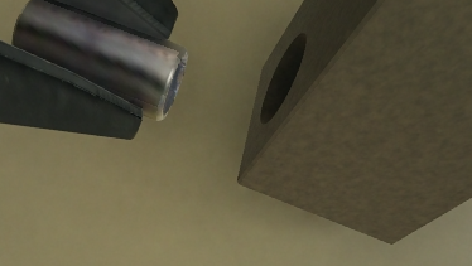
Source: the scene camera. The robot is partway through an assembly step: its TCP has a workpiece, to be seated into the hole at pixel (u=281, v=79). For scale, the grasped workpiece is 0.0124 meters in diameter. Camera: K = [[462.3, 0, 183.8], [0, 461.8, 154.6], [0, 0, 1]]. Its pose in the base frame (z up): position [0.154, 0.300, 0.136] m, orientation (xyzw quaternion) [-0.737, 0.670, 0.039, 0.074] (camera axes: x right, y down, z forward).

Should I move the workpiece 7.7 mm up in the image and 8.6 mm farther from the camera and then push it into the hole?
Not yet. Swing the workpiece's rear end 9 deg closer to the camera, pivoting on its leading end. Then make that move, and push it straight in.
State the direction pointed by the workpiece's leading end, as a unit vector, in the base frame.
[-0.28, -0.96, -0.10]
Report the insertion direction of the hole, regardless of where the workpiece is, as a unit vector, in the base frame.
[-0.27, -0.93, -0.25]
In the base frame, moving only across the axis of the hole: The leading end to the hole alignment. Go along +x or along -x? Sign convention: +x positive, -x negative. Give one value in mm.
9.3
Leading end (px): [174, 85]
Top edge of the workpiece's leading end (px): [188, 48]
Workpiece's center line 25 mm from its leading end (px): [31, 30]
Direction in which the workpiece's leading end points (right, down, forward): [0.93, 0.37, -0.07]
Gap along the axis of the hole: 17.1 mm
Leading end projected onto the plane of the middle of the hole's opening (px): [273, 126]
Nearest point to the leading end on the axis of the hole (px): [192, 41]
